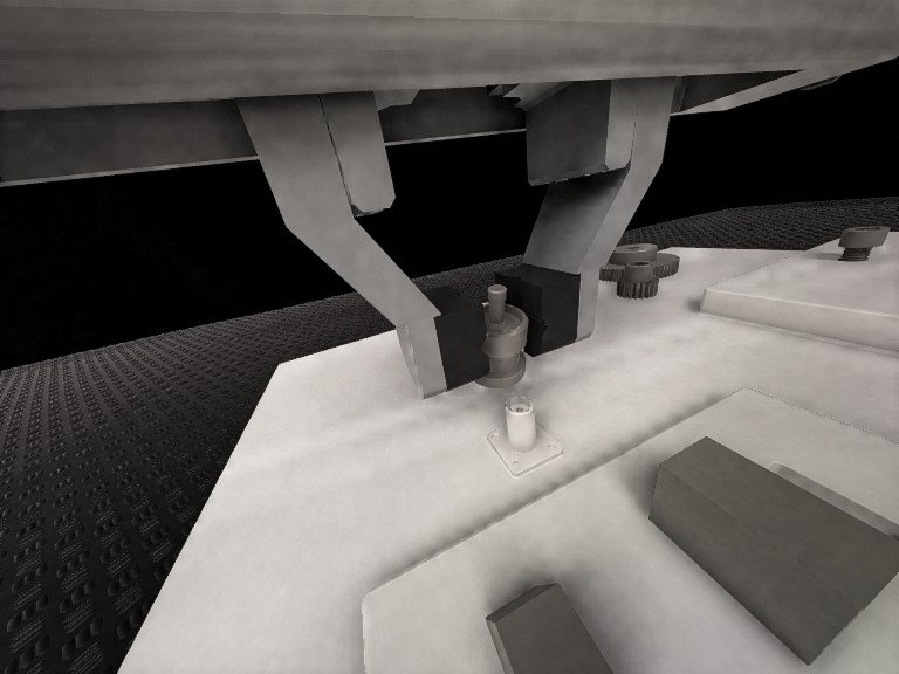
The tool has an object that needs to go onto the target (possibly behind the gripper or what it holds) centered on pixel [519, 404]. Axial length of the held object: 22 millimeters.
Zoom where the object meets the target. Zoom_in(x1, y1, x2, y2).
zoom_in(380, 230, 630, 480)
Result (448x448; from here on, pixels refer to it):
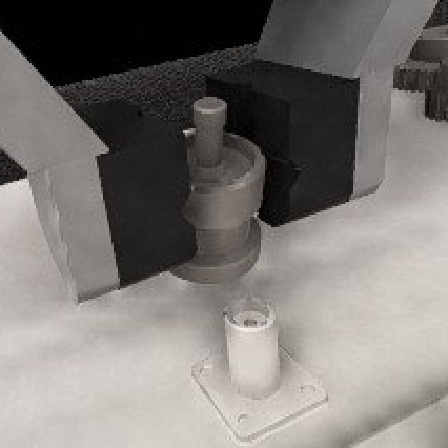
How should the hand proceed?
Tilt the object's upper end 6.9 deg to the left and 11.7 deg away from the viewer, pivoting on its leading end. Shift the object 5.4 mm to the right and 6.1 mm away from the viewer. Then guide it straight on.
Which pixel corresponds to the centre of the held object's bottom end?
x=205, y=246
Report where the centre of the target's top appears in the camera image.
x=249, y=312
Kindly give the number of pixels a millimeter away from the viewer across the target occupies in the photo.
4.0
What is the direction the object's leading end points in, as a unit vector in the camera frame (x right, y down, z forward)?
[0.08, 0.80, 0.60]
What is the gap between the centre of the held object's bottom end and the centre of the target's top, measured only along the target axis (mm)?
17.1
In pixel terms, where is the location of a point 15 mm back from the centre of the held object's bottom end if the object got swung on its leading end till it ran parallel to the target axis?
x=193, y=146
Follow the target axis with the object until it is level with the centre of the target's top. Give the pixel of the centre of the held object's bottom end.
x=217, y=340
